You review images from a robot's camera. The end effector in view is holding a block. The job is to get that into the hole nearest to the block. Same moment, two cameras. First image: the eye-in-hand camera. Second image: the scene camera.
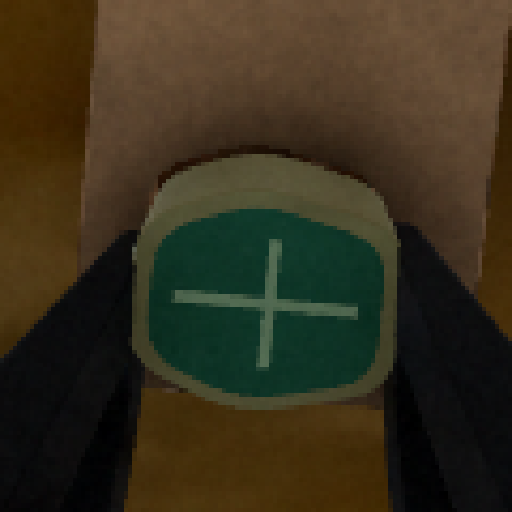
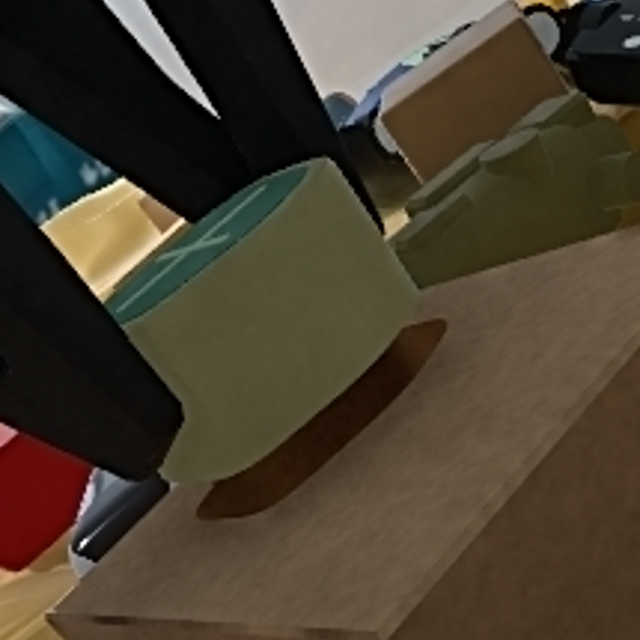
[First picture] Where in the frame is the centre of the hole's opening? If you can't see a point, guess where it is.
x=262, y=240

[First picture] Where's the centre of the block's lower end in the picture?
x=266, y=251

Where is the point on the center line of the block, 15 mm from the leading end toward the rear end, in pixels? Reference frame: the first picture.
x=265, y=299

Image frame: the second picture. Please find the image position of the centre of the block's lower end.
x=293, y=382

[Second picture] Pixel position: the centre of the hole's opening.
x=323, y=416

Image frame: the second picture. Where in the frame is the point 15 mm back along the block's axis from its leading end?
x=201, y=257

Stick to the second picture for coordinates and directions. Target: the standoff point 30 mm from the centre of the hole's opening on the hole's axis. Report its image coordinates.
x=126, y=167

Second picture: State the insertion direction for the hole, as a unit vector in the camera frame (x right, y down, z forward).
[0.55, 0.73, 0.41]

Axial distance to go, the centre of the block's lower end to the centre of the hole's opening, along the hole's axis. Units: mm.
5 mm

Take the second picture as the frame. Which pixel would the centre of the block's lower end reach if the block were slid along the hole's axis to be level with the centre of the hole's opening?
x=323, y=419

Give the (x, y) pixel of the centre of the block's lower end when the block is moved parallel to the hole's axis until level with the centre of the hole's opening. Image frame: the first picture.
x=267, y=236

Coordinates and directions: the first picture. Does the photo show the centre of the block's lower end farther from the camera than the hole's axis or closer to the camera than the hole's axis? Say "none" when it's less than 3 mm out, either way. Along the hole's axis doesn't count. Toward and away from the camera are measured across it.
none

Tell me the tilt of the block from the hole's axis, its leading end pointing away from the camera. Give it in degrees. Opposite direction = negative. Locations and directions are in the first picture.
3

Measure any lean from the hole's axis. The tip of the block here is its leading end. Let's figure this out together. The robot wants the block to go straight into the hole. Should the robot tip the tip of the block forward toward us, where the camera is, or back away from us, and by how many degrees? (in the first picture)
Forward toward us, 3 degrees.

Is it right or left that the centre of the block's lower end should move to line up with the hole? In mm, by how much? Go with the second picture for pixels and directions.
0 mm
